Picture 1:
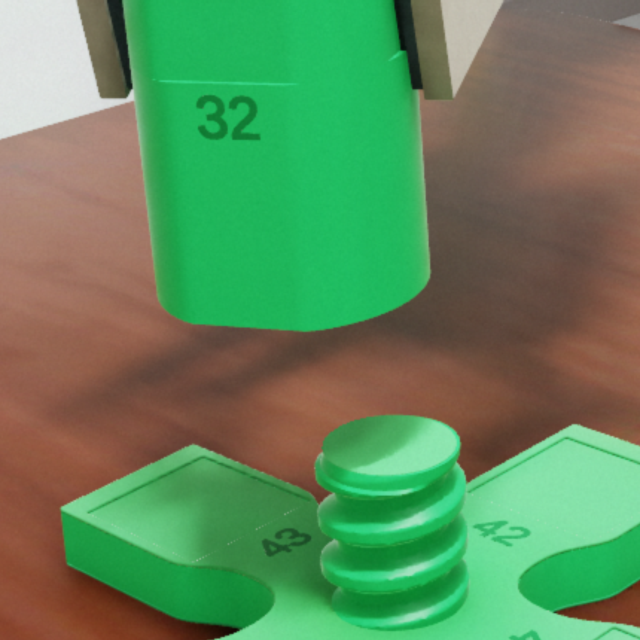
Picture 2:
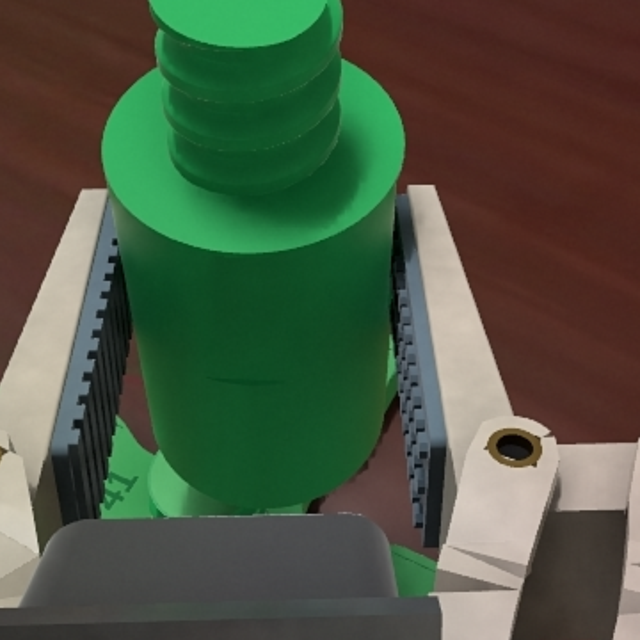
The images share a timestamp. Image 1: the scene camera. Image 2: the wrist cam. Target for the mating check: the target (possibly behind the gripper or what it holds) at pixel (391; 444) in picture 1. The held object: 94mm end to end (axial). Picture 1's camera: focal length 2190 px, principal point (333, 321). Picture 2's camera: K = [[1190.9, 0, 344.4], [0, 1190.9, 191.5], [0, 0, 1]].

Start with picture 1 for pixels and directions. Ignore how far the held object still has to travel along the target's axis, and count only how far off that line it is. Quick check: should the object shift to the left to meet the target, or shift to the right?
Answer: It should shift to the right.

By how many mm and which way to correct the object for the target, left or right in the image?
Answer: 13.6 mm right

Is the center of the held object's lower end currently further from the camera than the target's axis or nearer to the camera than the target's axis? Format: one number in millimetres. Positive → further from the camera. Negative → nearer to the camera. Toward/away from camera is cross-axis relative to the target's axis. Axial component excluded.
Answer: 5.3

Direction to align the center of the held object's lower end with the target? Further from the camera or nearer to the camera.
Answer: nearer

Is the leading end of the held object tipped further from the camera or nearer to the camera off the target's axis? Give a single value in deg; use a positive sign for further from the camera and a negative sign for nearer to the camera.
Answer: -0.6

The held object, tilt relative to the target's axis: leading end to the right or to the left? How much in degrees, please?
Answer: right, 1.5 degrees
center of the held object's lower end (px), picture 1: (293, 279)
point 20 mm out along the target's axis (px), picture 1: (385, 327)
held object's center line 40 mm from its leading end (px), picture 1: (270, 26)
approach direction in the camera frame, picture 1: [0.05, 0.92, 0.39]
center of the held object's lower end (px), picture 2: (268, 402)
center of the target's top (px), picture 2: (202, 473)
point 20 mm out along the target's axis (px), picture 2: (191, 418)
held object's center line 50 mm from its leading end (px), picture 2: (258, 218)
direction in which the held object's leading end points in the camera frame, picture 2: [-0.02, 0.68, 0.73]
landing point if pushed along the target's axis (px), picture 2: (276, 476)
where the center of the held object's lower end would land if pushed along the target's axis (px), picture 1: (303, 434)

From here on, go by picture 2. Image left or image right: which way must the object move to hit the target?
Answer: Image left

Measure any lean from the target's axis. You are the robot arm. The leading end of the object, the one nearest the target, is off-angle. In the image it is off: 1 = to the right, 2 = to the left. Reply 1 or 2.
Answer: 2

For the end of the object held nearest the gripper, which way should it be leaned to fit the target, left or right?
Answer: left
